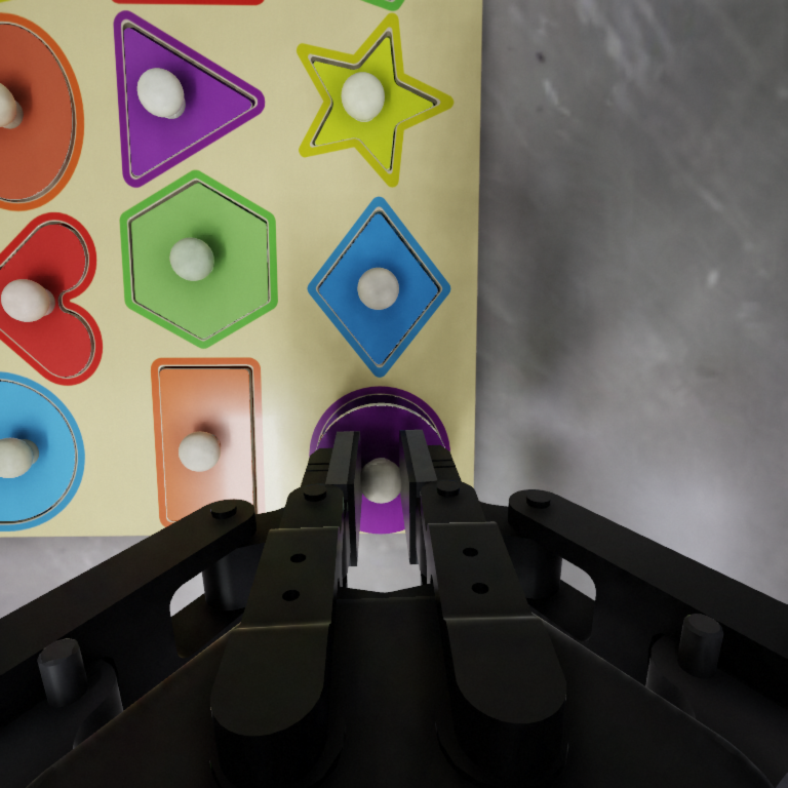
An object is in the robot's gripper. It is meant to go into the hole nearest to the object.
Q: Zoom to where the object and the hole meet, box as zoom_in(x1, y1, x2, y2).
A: zoom_in(250, 340, 490, 580)
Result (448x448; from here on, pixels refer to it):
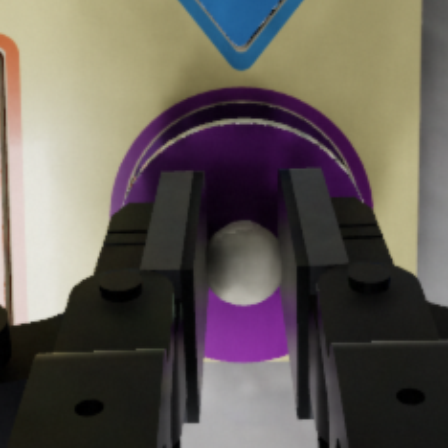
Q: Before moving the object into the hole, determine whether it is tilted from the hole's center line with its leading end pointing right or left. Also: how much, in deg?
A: 0 degrees
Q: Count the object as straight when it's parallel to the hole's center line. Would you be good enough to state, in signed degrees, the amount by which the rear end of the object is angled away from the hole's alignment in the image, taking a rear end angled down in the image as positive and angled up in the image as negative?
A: +5°
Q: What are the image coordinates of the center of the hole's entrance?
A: (242, 218)
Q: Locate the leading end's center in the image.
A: (243, 239)
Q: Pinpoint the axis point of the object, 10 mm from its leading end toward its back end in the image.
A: (243, 261)
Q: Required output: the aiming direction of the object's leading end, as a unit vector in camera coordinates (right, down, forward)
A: [-0.02, -0.22, 0.98]
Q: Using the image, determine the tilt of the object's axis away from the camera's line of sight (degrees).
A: 20
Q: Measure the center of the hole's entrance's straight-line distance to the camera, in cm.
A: 18.5 cm
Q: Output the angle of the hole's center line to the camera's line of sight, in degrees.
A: 14
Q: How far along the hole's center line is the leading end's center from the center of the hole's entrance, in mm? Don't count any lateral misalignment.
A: Hard to tell when looking along the axis: roughly 5 to 25 mm. A look from the side would help.
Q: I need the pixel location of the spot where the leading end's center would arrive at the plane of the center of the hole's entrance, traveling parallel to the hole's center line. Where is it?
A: (243, 216)
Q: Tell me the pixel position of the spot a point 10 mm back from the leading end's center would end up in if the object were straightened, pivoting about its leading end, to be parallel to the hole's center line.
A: (243, 256)
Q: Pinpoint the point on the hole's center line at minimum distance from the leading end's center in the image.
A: (241, 241)
